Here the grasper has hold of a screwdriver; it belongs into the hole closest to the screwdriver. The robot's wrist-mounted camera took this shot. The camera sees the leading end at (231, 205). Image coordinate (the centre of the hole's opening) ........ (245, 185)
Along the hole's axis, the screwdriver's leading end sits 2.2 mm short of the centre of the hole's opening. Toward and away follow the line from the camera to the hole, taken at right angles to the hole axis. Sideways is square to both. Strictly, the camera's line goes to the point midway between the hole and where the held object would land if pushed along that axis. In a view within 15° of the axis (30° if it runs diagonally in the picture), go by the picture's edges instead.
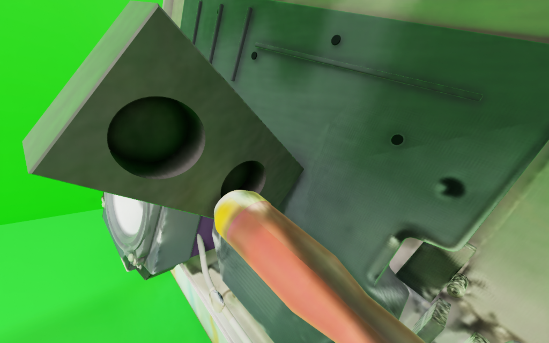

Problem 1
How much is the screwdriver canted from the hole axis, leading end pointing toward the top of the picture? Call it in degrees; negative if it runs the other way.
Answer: 1
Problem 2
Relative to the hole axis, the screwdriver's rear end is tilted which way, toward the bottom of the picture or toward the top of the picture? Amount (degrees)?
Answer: down, 1°
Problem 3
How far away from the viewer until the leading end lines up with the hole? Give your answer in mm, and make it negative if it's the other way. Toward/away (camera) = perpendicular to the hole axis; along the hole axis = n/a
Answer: 0.8
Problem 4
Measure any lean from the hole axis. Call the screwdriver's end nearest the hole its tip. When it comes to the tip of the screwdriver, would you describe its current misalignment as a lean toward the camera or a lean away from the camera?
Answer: Toward
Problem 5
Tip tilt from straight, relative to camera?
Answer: 2° toward the camera.
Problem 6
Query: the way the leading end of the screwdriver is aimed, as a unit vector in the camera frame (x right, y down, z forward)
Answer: [-0.70, -0.50, 0.52]
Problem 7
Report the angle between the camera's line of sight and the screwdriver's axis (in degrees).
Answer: 56°
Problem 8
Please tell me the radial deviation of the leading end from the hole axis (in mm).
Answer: 13.2 mm
